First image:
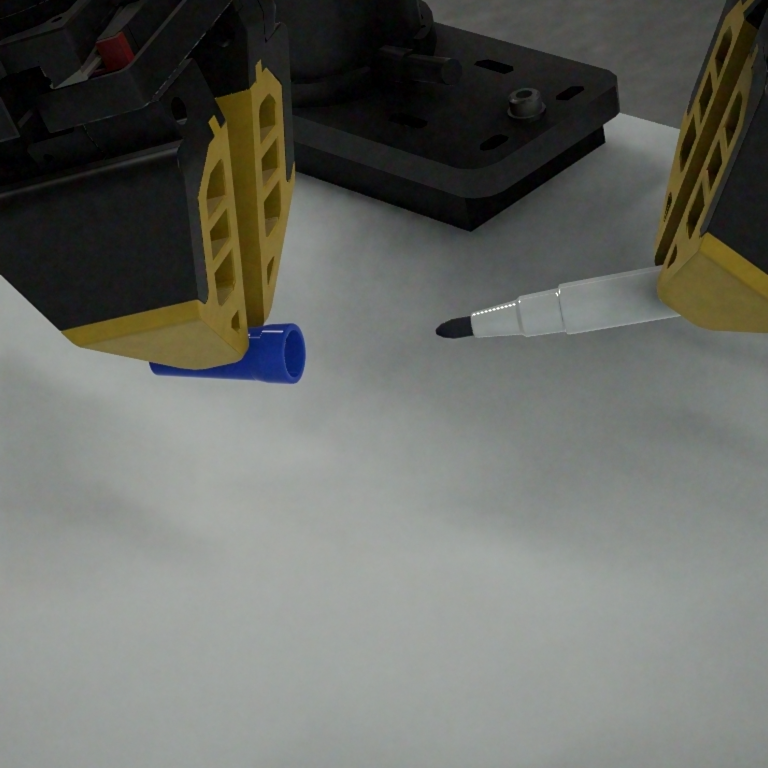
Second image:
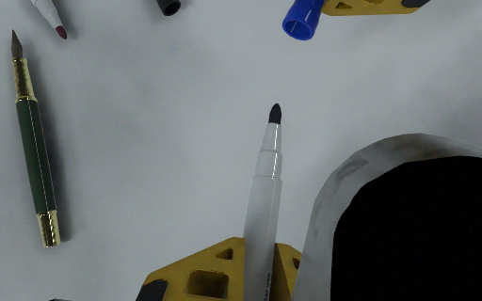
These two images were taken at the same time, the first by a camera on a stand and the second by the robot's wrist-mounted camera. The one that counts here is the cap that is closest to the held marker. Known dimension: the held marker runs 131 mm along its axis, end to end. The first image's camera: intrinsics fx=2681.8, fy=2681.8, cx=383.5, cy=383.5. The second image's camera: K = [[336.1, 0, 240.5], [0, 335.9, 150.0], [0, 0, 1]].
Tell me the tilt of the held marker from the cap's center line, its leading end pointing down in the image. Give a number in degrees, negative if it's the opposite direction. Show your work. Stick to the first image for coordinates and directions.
Leading end at [435, 331]
30 mm back along its center line: [567, 308]
If it were straight, that would be at [563, 330]
The difference has a component of 22.3 px up in the image
At about 4.52 px/mm, that's 22.3 / 4.52 = 4.9 mm
Its back end leans asin(4.9 / 30) = 9° that way, so its leading end points down in the image
Answer: +9
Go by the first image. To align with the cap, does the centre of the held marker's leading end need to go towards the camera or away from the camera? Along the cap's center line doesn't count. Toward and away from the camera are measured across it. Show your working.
The first image: leading end at [435, 331], cap at [294, 353]
The second image: leading end at [277, 103], cap at [297, 30]
Let g be the gap along the axis, d the offset away from the first image's camera, and s the offset downward in the first image
s ≈ -4.7 mm
In the first image it looks 31.7 mm out along the axis: 0.92 g + 0.4 d = 31.7
In the second image it looks 4.5 mm across the axis (right is positive): 0.84 d - 0.54 s = 4.5
Solving: g = 33.4 mm, d = 2.3 mm
Answer: towards
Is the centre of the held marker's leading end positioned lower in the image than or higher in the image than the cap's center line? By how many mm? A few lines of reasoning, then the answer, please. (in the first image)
Leading end at [435, 331], cap at [294, 353]
Gap along the axis ≈ 33.6 mm
Pushed straight in, it lands at [298, 333]
Its miss has a component of 20.6 px up in the image
Scale that way ≈ 4.38 px/mm
Offset = 20.6 / 4.38 = 4.7 mm
Answer: 4.7 mm higher
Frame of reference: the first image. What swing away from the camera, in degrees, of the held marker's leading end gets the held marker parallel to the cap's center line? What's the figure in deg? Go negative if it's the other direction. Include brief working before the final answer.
If it were straight, the held marker would be seen about 69° from end-on
It's seen about 82° from end-on
Its back end leans 82 - 69 = 13° away from the camera, so its leading end points towards the camera
Answer: +13
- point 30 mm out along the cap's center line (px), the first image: [417, 353]
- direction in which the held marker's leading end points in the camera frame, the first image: [-0.97, 0.17, 0.16]
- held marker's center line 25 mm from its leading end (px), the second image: [268, 167]
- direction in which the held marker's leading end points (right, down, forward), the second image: [0.15, -0.97, 0.21]
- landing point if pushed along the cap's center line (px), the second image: [309, 31]
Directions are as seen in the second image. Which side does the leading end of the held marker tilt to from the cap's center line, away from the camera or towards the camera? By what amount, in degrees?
1° away
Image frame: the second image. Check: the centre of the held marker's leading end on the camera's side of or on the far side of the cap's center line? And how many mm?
2.6 mm to the camera's side
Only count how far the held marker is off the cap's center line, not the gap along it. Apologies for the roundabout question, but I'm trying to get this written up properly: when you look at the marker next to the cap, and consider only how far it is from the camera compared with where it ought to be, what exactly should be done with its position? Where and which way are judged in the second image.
Move it farther from the camera
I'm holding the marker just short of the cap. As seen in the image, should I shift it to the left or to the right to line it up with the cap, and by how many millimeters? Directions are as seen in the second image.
To the left, 4.6 mm
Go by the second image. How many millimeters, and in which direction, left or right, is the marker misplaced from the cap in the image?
4.6 mm, right
